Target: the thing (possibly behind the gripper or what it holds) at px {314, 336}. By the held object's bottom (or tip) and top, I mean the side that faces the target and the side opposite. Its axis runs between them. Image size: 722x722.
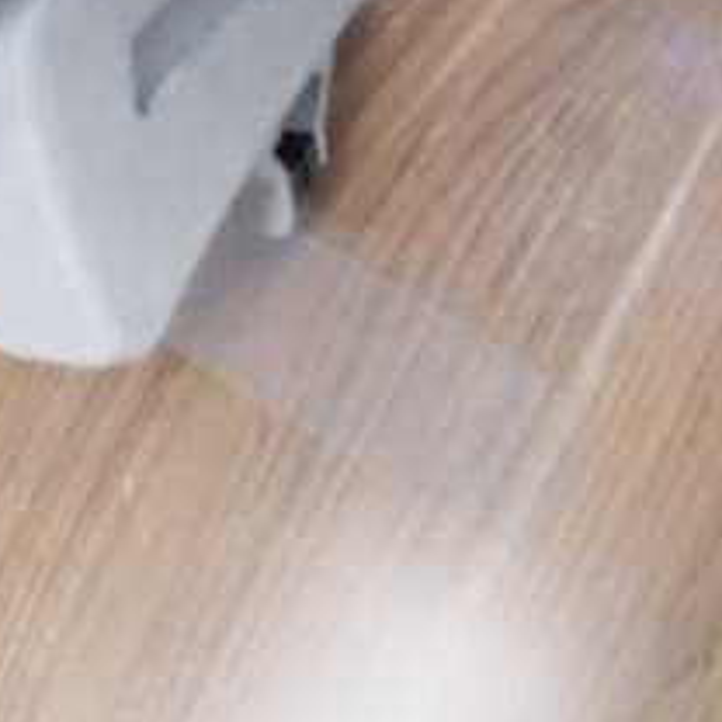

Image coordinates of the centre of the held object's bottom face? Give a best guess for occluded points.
(360, 343)

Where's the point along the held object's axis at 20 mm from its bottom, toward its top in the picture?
(369, 317)

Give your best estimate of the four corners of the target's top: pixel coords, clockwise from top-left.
(191, 166), (557, 377), (466, 537), (79, 303)

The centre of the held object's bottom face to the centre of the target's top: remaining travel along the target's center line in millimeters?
Can't tell exactly from this far: roughly 8 to 37 mm. A closer look would help.

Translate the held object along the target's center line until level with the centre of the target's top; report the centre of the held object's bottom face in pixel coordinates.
(357, 369)

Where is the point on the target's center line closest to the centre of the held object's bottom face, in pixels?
(314, 308)

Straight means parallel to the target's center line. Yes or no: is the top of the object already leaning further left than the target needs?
no

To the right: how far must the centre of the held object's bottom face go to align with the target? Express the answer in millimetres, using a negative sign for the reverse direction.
-14.8

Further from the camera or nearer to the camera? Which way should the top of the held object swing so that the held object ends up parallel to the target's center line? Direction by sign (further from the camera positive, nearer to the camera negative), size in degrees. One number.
1.2

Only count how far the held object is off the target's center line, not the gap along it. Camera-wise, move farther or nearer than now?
Farther

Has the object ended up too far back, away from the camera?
No
